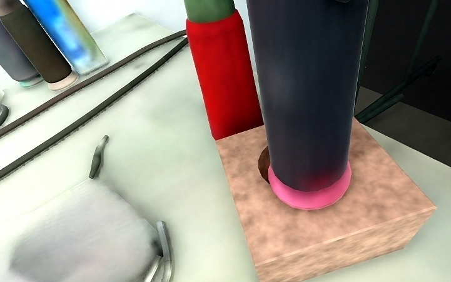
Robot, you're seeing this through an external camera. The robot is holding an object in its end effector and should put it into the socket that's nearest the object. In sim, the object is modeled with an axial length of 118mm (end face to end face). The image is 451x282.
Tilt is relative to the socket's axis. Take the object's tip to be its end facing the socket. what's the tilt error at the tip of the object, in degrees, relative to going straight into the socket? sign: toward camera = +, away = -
-6°
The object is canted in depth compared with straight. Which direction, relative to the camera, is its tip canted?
Away from the camera
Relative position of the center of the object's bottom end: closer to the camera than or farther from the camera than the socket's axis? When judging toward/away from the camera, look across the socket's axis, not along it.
closer
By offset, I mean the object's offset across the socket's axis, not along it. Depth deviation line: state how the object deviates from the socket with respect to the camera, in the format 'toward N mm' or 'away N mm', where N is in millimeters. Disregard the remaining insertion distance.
toward 13.3 mm
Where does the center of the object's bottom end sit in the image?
(307, 175)
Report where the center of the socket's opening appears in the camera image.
(294, 161)
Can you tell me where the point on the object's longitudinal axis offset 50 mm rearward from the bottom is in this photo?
(309, 95)
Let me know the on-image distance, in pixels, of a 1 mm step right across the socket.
1.8
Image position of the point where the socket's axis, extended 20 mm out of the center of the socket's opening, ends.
(294, 133)
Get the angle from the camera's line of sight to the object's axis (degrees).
33°
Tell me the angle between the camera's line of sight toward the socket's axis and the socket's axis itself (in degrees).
43°
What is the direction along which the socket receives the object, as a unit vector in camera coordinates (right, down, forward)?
[0.19, 0.56, 0.80]
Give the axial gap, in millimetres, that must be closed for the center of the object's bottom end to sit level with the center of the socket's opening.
3.9 mm
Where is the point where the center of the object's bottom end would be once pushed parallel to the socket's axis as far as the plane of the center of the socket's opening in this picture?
(307, 180)
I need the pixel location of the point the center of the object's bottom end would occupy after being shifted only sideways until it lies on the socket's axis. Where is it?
(294, 156)
